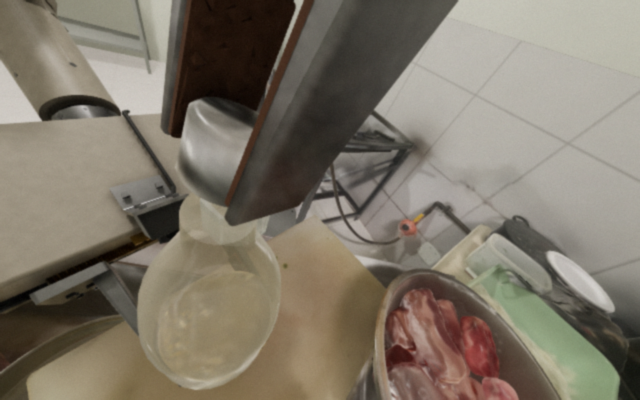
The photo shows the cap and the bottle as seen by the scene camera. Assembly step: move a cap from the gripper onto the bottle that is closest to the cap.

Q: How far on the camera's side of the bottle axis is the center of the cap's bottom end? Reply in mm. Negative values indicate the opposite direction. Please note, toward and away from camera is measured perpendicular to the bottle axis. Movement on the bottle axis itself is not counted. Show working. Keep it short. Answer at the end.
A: Bottom at (230,176), bottle at (239,193)
Gap along the axis ≈ 5.6 mm
Pushed straight on, it lands at (229,188)
Its miss has a component of 5.0 px farther from the camera
Scale that way ≈ 1.99 px/mm
Offset = 5.0 / 1.99 = 2.5 mm
Answer: -2.5
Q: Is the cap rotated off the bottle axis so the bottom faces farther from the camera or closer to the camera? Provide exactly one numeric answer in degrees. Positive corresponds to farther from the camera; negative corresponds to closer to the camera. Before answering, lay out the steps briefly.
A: If it were straight, the cap would be seen about 48° from end-on
It's seen about 54° from end-on
Its upper end leans 54 - 48 = 6° farther from the camera, so its bottom points closer to the camera
Answer: -6
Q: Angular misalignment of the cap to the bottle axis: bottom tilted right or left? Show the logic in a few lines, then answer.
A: Bottom at (230,176)
20 mm back along its center line: (250,124)
If it were straight, that would be at (231,121)
The difference has a component of 19.3 px right
At about 3.93 px/mm, that's 19.3 / 3.93 = 4.9 mm
Its upper end leans asin(4.9 / 20) = 14° that way, so its bottom points left
Answer: left
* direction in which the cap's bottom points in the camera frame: [-0.53, 0.69, 0.49]
